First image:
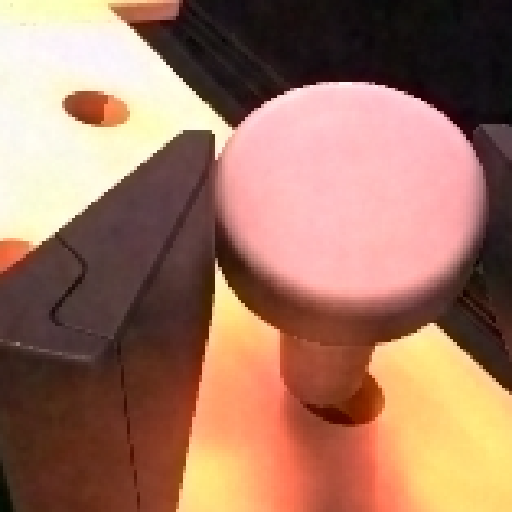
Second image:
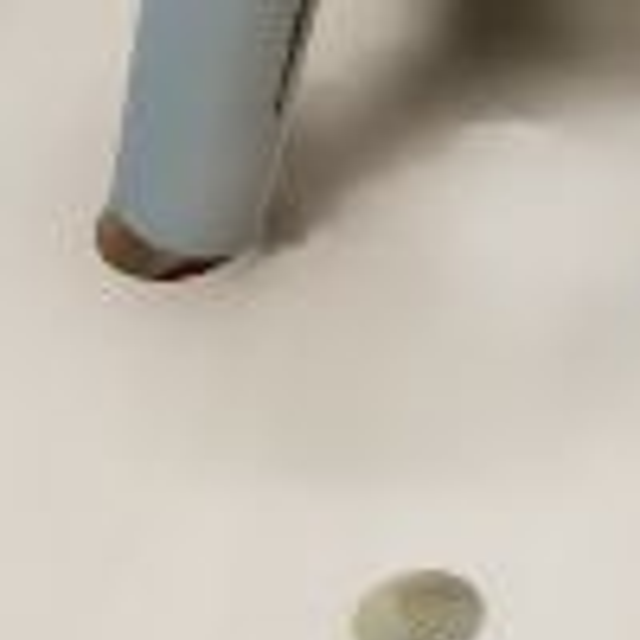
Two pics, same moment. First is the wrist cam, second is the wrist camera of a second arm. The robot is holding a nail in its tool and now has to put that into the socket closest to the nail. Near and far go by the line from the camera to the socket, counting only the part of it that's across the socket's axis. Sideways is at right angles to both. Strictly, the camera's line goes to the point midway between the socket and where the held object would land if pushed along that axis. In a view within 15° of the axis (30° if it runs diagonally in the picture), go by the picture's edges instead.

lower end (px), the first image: (322, 368)
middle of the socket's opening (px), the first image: (339, 391)
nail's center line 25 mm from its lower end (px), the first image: (334, 301)
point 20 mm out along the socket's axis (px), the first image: (376, 305)
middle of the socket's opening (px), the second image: (175, 224)
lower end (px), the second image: (186, 212)
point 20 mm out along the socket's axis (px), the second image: (108, 67)
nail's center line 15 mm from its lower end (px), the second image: (210, 91)
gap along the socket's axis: 5 mm
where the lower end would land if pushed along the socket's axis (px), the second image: (200, 246)
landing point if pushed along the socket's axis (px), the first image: (315, 386)

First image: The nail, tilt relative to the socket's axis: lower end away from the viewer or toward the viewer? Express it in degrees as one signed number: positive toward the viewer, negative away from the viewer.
-26

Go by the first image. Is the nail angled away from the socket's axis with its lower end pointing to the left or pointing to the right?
right
